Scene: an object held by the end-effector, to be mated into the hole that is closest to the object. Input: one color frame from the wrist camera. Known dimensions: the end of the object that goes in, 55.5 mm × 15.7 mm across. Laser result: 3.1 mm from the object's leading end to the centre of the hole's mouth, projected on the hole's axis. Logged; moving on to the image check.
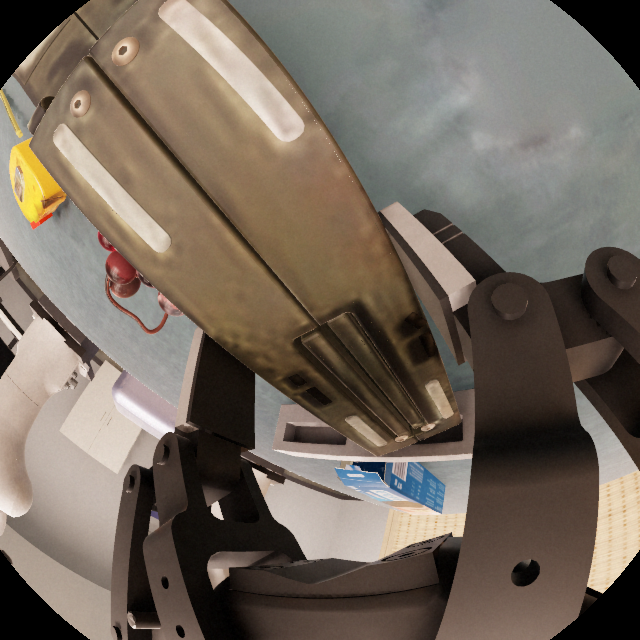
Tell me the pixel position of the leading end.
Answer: [415, 430]
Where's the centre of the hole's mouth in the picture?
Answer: [417, 431]
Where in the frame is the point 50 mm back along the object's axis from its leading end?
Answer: [389, 398]
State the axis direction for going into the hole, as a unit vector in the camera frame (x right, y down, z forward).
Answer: [0.53, 0.54, 0.65]
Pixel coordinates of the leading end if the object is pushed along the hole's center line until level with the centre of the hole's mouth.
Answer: [417, 431]
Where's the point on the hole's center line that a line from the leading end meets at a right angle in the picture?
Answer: [416, 430]
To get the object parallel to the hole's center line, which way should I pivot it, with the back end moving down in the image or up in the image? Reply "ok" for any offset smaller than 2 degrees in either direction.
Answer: down
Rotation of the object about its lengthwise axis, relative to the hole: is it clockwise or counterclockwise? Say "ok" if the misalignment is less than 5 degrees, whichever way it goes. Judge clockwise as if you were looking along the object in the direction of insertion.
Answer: counterclockwise
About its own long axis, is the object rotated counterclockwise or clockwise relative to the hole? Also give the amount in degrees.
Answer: counterclockwise, 20 degrees
